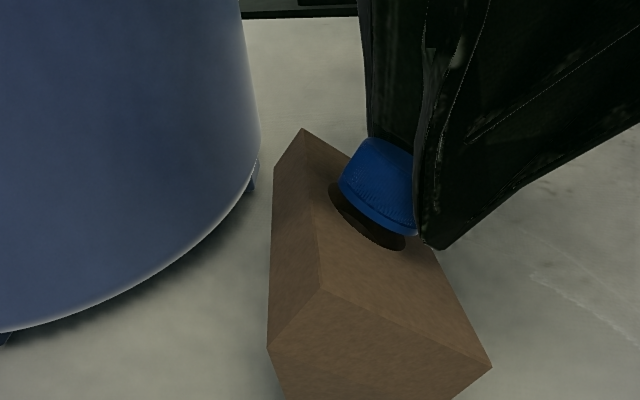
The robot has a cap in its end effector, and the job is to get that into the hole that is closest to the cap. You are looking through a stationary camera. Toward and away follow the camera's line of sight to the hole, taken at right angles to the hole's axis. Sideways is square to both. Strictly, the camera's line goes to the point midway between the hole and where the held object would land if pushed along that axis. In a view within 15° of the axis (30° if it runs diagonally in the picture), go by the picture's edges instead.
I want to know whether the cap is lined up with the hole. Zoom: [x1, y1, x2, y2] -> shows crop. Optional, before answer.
[290, 130, 440, 280]
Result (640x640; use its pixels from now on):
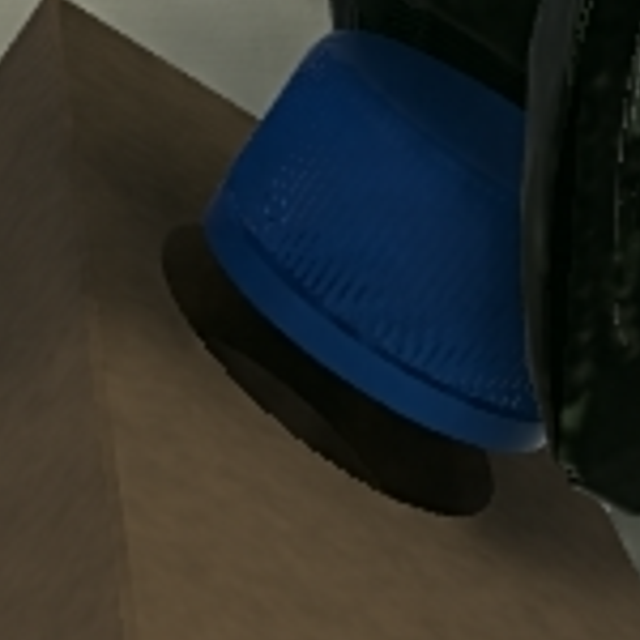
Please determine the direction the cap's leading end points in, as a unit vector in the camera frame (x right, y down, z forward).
[-0.49, 0.78, 0.38]
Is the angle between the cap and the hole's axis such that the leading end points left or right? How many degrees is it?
right, 5.4°
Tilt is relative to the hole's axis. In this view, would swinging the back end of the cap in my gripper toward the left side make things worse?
Yes
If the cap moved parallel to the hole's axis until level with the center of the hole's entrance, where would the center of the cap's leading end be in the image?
(335, 365)
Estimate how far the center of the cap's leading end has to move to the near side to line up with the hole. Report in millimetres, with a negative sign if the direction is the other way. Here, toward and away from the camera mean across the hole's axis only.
0.3
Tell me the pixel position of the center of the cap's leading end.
(378, 316)
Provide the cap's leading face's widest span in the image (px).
412 px
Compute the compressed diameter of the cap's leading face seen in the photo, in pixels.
127 px
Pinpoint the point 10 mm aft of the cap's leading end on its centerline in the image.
(457, 204)
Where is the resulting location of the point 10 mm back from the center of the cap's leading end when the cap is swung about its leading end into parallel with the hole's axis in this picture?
(468, 212)
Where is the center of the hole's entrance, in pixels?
(329, 362)
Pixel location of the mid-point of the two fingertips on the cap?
(406, 309)
